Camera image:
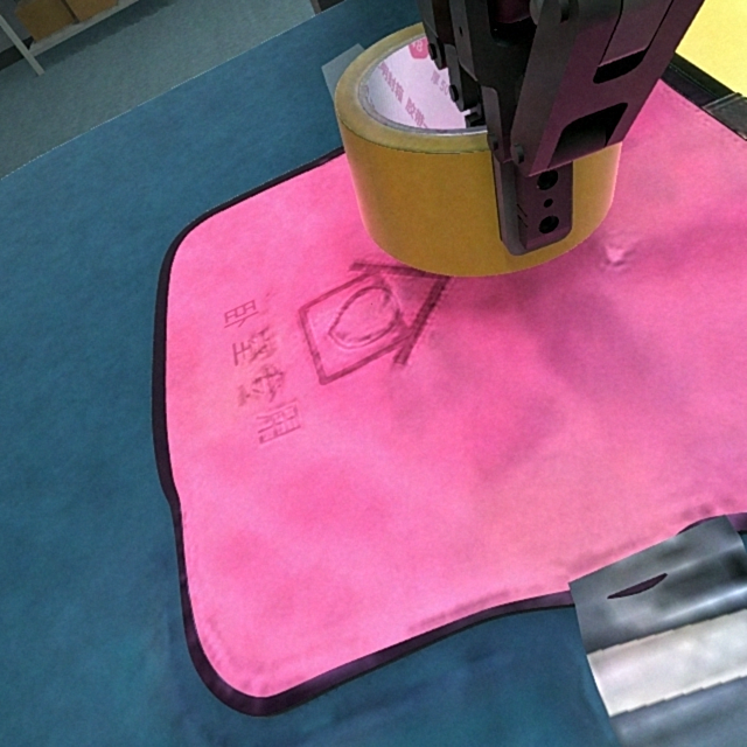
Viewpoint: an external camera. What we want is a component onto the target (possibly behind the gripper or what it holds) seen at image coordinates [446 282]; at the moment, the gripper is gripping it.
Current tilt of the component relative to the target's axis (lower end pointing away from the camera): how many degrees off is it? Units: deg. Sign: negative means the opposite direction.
-1
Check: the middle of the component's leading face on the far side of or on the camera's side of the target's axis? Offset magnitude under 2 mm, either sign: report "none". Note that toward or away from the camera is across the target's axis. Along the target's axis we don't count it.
far side
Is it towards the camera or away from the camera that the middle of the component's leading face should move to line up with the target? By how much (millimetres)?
towards, 6 mm
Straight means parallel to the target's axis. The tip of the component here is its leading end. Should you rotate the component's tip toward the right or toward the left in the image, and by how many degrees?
Toward the right, 9°
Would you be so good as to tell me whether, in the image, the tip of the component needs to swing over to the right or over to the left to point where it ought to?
It needs to swing 9° over to the right.
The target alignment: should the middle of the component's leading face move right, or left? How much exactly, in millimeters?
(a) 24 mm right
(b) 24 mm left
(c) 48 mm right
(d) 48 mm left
b
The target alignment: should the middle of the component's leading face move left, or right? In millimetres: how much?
left, 24 mm
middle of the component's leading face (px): (478, 191)
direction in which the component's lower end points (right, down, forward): [0.18, 0.63, 0.76]
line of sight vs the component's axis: 56°
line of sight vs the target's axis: 47°
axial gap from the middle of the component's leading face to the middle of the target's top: 37 mm
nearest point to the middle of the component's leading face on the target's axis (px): (424, 220)
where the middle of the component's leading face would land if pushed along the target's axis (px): (494, 257)
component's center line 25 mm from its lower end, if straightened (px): (464, 138)
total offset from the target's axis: 24 mm
